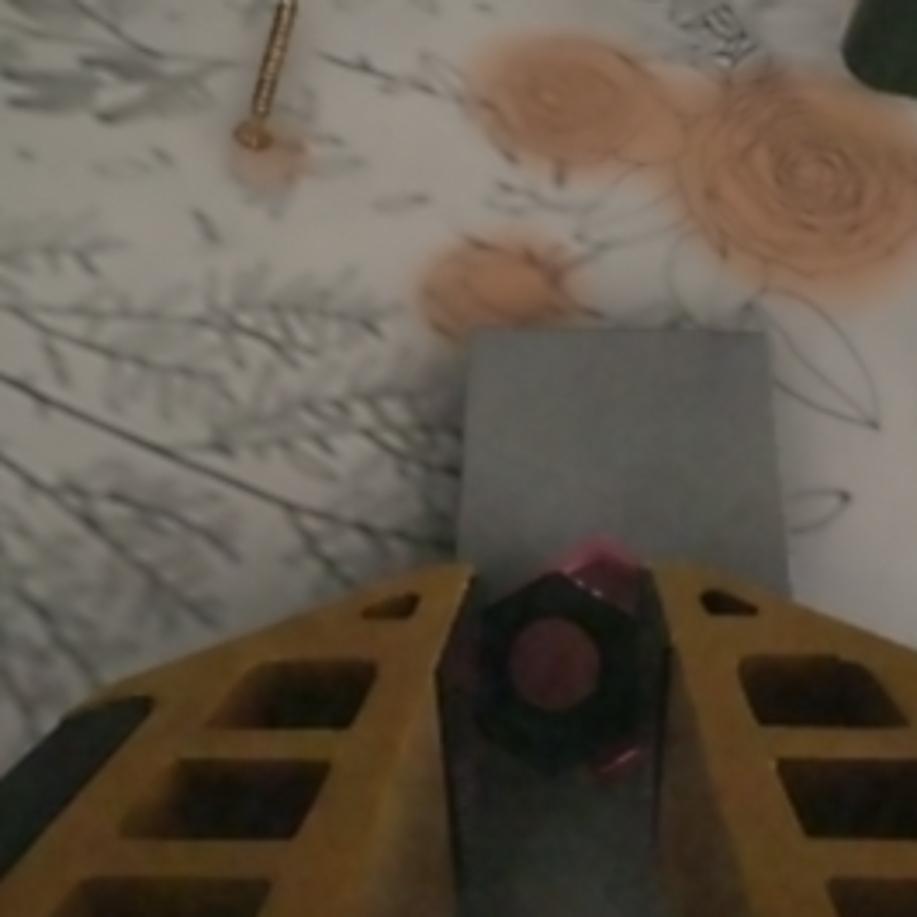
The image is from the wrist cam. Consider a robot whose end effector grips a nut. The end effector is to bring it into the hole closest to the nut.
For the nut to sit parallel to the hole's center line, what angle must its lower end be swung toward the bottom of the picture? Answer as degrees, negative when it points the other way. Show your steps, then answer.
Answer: Lower end at (555, 660)
10 mm back along its center line: (553, 671)
If it were straight, that would be at (557, 653)
The difference has a component of 18.0 px toward the bottom of the picture
At about 10.56 px/mm, that's 18.0 / 10.56 = 1.7 mm
Its top leans asin(1.7 / 10) = 10° that way, so its lower end points toward the top of the picture
Final answer: 10
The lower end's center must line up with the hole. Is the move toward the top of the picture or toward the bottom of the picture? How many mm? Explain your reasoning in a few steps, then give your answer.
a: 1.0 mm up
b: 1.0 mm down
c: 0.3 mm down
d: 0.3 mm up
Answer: Lower end at (555, 660), hole at (601, 655)
Gap along the axis ≈ 4.6 mm
Pushed straight in, it lands at (554, 663)
Its miss has a component of 8.7 px toward the bottom of the picture
Scale that way ≈ 9.12 px/mm
Offset = 8.7 / 9.12 = 1.0 mm
Final answer: a
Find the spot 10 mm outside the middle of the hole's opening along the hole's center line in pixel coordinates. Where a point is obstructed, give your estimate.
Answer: (607, 647)
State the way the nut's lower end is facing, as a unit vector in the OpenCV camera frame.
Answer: [0.01, 0.26, 0.96]
